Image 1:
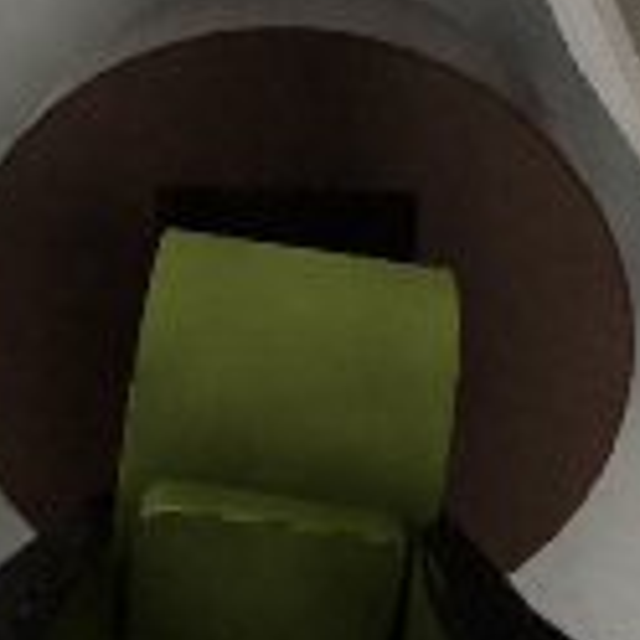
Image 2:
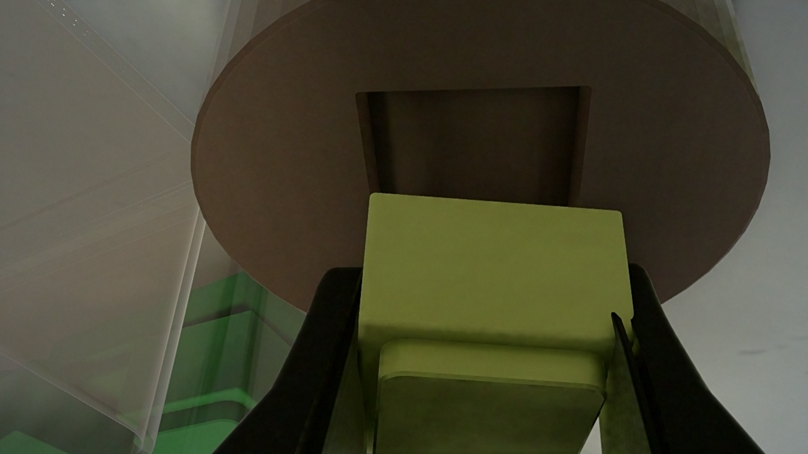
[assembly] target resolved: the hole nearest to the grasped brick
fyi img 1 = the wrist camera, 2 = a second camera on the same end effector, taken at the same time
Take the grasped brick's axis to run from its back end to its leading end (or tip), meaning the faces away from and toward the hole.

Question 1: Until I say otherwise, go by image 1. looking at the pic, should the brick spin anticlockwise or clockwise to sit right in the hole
anticlockwise
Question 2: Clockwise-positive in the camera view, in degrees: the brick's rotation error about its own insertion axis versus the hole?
7°
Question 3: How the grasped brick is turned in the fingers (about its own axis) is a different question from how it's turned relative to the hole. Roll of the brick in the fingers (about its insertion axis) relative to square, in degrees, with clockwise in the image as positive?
8°
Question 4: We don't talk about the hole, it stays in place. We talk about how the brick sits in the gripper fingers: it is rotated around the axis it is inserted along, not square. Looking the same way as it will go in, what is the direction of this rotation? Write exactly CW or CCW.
CW
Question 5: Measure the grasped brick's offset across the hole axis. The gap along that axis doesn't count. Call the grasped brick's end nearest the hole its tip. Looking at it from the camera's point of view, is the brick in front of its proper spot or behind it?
front
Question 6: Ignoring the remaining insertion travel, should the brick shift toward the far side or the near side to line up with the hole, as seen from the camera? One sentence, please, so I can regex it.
It should shift toward the far side.
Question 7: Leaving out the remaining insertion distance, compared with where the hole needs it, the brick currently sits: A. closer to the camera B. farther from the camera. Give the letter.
A
